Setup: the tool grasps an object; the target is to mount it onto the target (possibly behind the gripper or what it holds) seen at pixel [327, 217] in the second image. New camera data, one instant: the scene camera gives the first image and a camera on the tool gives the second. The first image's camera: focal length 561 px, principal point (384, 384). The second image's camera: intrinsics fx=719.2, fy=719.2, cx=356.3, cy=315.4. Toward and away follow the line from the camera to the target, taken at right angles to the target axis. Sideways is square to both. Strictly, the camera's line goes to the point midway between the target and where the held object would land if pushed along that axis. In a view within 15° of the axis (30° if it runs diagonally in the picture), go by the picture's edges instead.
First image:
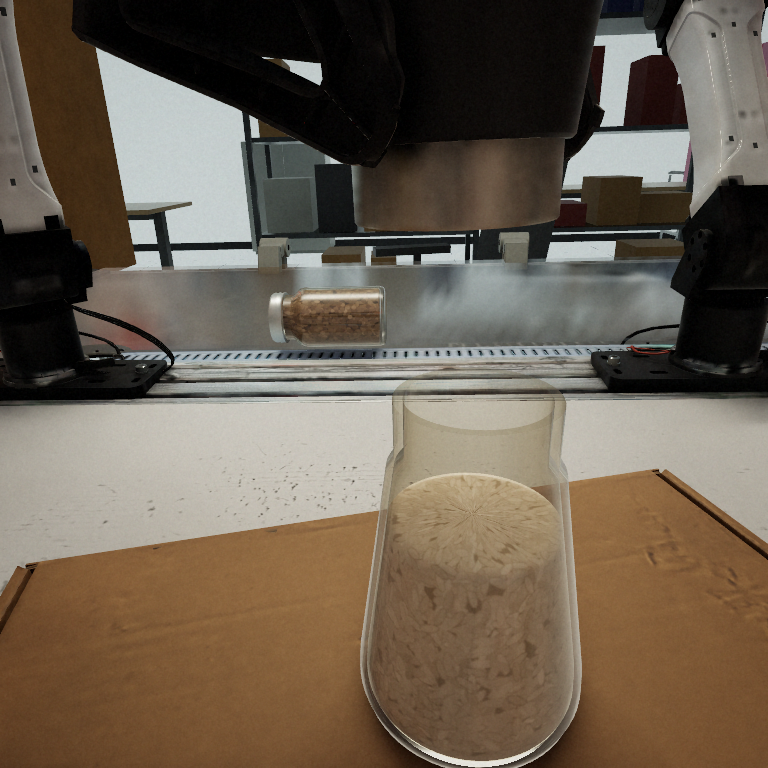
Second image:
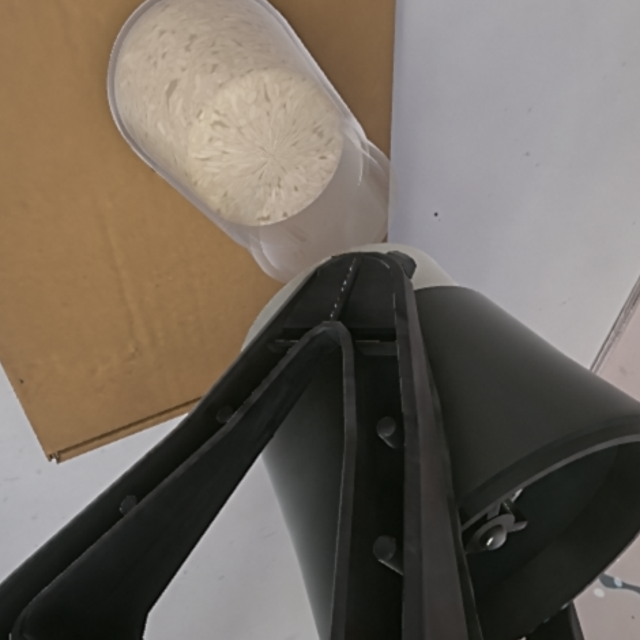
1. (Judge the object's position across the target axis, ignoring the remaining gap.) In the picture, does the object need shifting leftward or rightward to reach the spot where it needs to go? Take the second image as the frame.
It needs shifting rightward.
